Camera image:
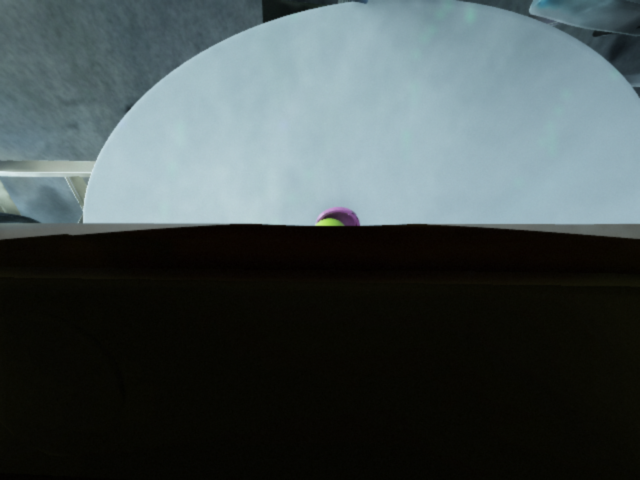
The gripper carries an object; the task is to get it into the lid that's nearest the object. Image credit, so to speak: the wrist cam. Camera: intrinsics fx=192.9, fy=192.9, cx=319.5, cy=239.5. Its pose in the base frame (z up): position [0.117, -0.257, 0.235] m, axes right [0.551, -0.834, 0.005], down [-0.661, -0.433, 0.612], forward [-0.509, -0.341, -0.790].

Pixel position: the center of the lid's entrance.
x=337, y=228

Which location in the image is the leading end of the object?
x=329, y=232

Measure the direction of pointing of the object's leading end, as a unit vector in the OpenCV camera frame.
[0.04, -0.48, 0.88]

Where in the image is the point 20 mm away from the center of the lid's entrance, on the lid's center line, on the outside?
x=338, y=238

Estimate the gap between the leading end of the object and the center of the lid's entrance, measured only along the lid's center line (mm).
3

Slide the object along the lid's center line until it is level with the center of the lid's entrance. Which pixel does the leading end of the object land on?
x=329, y=230

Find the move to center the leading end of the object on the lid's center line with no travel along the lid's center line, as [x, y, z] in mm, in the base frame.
[8.2, -5.5, 0.0]

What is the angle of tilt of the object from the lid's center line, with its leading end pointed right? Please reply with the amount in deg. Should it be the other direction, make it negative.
1

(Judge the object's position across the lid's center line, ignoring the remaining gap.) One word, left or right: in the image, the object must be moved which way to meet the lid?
right

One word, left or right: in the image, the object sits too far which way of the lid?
left

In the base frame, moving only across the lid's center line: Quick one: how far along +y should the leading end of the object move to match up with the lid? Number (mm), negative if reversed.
-6

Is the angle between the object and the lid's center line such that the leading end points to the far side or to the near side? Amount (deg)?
9° to the far side

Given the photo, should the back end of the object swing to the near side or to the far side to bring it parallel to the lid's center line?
far side

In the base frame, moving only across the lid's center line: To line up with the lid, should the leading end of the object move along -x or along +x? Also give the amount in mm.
8 mm +x

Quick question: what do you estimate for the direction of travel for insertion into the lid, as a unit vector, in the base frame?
[0.00, 0.00, -1.00]

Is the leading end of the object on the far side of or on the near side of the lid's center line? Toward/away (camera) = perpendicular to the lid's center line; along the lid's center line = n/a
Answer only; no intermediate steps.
far side

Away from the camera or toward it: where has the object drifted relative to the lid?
Away from it
